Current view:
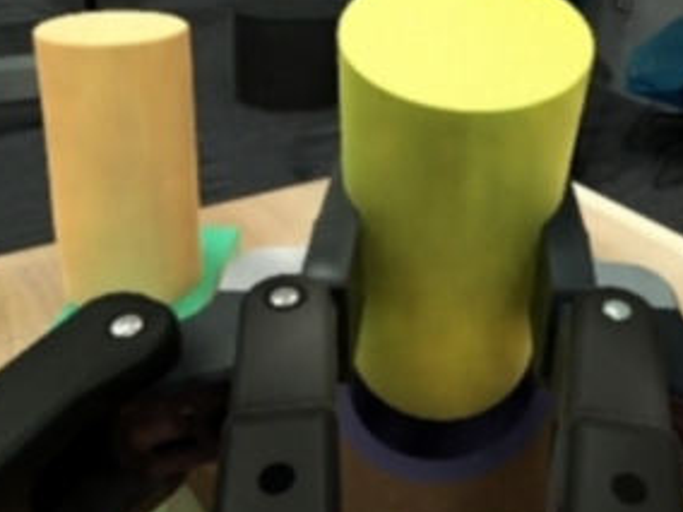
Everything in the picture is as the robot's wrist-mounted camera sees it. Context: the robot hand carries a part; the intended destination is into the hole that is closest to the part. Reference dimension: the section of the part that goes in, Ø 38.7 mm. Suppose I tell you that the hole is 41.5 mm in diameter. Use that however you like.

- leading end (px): (442, 333)
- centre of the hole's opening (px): (443, 362)
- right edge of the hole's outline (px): (539, 345)
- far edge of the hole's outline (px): (431, 284)
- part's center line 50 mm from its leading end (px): (458, 157)
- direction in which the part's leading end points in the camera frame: [-0.07, 0.78, 0.62]
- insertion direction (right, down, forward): [0.07, 0.77, 0.63]
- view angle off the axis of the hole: 33°
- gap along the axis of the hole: 6.7 mm
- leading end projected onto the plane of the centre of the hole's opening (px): (445, 352)
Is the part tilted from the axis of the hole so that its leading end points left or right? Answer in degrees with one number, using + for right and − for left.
-8
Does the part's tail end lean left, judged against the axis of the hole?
no
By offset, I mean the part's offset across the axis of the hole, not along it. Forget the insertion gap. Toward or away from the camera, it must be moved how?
Toward the camera
